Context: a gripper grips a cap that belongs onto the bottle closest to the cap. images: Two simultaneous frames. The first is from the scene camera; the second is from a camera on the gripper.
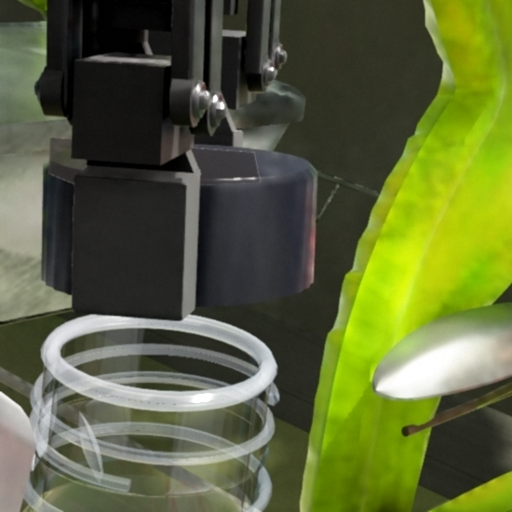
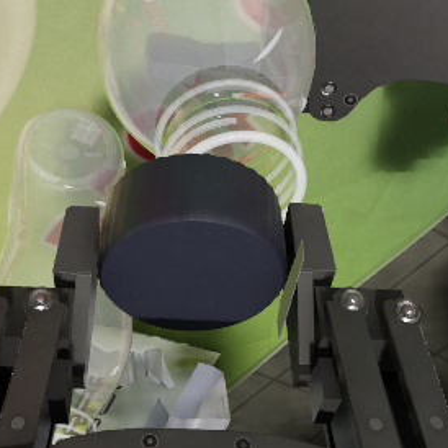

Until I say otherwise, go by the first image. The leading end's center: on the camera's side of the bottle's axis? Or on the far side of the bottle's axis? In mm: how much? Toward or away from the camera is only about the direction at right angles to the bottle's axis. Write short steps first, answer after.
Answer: The first image: leading end at (179, 276), bottle at (162, 349)
The second image: leading end at (191, 218), bottle at (236, 193)
Let g be the gap along the axis, d the offset away from the first image's camera, and s the offset to the right in the first image
s ≈ 1.3 mm
In the first image it looks 11.1 mm out along the axis: 0.93 g + 0.36 d = 11.1
In the second image it looks -11.1 mm across the axis (right is positive): -1.0 d + 0.06 s = -11.1
Solving: g = 7.6 mm, d = 11.2 mm
=> far side, 11.2 mm
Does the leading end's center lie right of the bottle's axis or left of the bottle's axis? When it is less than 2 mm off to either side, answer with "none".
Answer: none
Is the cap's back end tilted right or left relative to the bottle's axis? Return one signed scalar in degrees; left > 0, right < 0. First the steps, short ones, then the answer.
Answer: Leading end at (179, 276)
10 mm back along its center line: (181, 211)
If it were straight, that would be at (187, 213)
The difference has a component of 5.8 px left
At about 6.78 px/mm, that's 5.8 / 6.78 = 0.9 mm
Its back end leans asin(0.9 / 10) = 5° that way, so its leading end points right
=> 5
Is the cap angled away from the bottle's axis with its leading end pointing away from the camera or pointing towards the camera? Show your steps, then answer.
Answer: If it were straight, the cap would be seen about 72° from end-on
It's seen about 78° from end-on
Its back end leans 78 - 72 = 6° away from the camera, so its leading end points towards the camera
=> towards
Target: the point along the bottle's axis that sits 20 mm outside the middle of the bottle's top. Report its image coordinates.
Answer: (177, 217)
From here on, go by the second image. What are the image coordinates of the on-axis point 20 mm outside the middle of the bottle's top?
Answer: (249, 253)
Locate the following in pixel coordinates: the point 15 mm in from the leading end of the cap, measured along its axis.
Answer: (191, 270)
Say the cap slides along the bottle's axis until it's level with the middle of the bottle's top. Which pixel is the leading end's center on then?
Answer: (189, 197)
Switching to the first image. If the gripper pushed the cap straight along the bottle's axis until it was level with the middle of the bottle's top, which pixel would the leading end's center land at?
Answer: (173, 323)
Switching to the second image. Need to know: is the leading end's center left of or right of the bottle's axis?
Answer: left
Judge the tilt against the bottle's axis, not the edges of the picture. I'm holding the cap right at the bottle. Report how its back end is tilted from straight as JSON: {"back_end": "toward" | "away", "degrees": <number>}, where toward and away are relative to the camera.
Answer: {"back_end": "away", "degrees": 5}
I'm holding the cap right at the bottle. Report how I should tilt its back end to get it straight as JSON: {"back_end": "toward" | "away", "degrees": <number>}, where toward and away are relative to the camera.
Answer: {"back_end": "toward", "degrees": 5}
